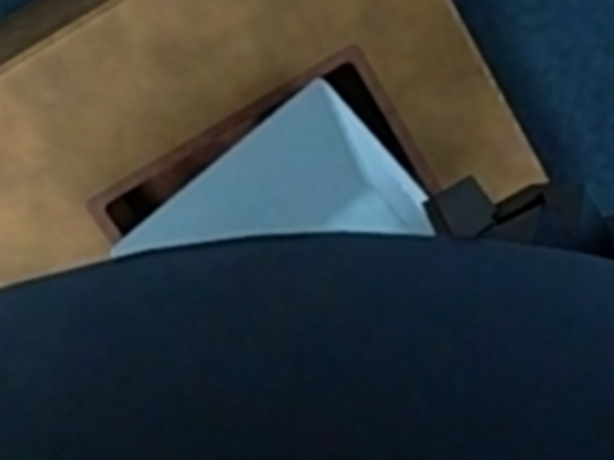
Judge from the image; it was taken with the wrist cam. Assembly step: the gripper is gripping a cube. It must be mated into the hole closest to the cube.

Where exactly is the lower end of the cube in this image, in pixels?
[299, 253]

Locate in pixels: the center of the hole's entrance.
[295, 242]

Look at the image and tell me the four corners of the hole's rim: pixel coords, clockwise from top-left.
[101, 206], [350, 58], [477, 275], [245, 410]

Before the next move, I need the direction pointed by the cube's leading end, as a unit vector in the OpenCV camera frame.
[-0.16, -0.39, 0.91]

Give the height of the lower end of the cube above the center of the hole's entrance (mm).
3.8 mm

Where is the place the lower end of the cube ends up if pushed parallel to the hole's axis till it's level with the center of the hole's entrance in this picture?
[294, 241]

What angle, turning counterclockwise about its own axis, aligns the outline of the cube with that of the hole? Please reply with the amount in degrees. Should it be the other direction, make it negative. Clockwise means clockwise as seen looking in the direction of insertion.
-10

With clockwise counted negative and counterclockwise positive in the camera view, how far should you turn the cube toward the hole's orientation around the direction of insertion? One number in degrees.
-10°

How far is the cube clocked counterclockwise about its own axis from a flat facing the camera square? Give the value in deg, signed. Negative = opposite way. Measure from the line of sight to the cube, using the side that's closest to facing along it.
23

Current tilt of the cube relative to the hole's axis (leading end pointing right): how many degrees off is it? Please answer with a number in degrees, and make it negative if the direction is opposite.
1
